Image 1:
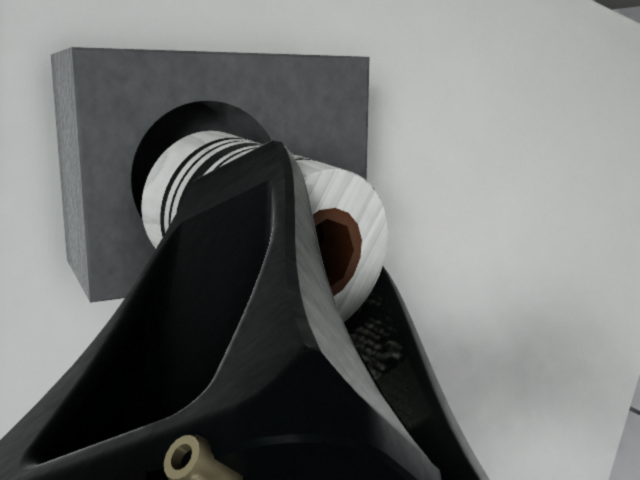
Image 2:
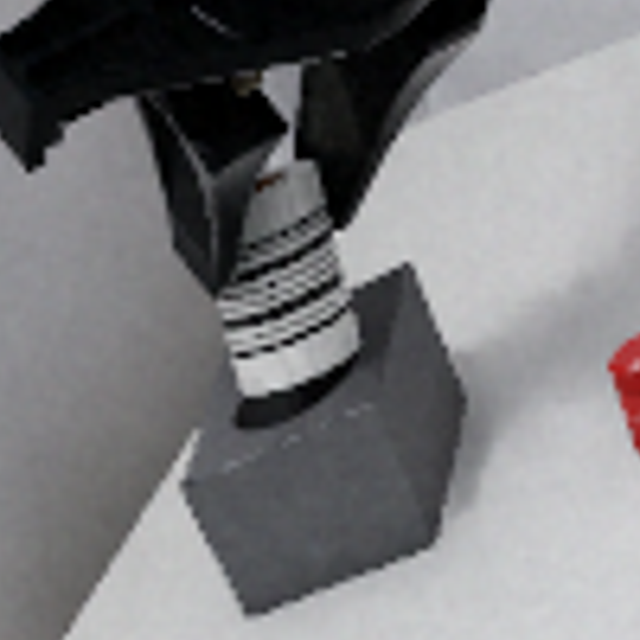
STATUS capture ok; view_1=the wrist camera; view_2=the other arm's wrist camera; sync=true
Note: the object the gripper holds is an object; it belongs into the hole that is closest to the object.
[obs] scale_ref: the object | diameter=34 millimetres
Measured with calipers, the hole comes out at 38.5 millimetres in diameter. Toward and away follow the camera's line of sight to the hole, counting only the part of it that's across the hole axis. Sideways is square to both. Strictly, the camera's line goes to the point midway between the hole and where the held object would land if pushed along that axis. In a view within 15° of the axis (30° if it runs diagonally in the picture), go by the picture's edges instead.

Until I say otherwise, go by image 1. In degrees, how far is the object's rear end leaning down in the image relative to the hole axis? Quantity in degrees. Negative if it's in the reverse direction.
0
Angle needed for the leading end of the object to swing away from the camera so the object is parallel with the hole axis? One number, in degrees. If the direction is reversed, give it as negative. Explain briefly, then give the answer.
If it were straight, the object would be seen about 20° from end-on
It's seen about 32° from end-on
Its rear end leans 32 - 20 = 12° farther from the camera, so its leading end points closer to the camera
=> 12
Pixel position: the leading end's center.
(207, 200)
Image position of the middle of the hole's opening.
(209, 179)
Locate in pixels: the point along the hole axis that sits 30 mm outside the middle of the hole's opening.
(253, 197)
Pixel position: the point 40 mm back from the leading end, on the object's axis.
(305, 247)
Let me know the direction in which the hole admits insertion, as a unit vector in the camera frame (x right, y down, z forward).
[-0.46, -0.20, 0.87]
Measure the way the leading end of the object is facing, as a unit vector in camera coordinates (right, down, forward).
[-0.62, -0.28, 0.74]
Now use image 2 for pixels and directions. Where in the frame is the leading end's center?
(300, 367)
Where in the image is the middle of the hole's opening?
(295, 385)
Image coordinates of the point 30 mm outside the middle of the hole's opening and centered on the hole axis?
(249, 285)
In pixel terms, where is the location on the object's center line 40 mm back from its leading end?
(258, 212)
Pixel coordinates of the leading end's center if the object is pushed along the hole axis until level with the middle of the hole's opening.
(308, 383)
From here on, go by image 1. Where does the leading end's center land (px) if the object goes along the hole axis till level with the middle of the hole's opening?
(200, 197)
